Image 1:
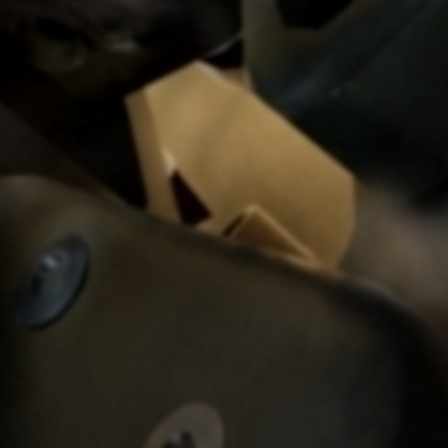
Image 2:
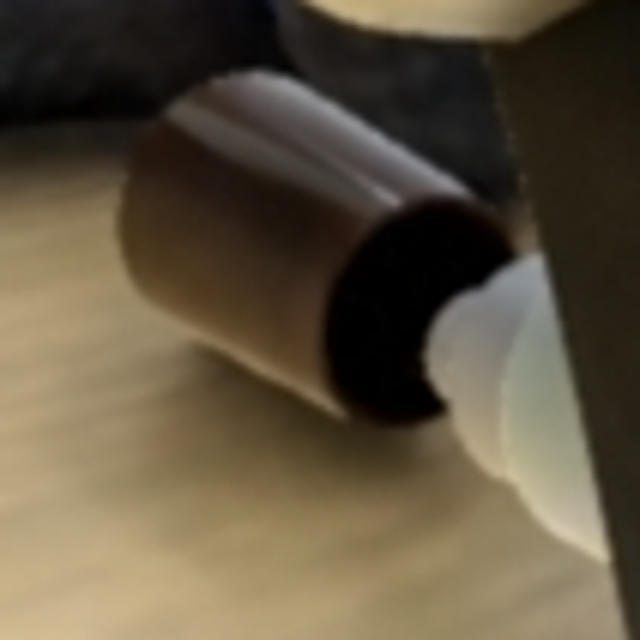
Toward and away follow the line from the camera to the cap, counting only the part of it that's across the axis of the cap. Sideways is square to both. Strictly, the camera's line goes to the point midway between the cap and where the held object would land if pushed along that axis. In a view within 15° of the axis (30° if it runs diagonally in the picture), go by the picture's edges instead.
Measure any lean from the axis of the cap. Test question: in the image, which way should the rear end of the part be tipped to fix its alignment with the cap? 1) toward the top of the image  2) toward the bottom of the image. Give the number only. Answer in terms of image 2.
2
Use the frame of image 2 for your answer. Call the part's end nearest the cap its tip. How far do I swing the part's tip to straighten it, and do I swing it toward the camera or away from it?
10.6°, toward the camera
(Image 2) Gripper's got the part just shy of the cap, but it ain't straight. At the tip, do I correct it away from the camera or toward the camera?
Toward
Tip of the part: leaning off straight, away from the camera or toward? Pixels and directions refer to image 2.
Away
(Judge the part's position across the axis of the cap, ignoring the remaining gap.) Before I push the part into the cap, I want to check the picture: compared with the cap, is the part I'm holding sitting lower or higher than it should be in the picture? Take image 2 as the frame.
lower
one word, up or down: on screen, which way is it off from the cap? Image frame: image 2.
down
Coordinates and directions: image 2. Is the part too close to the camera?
Yes.
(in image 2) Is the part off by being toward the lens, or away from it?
Toward the lens, 1 mm.
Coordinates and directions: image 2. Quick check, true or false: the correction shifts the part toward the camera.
False
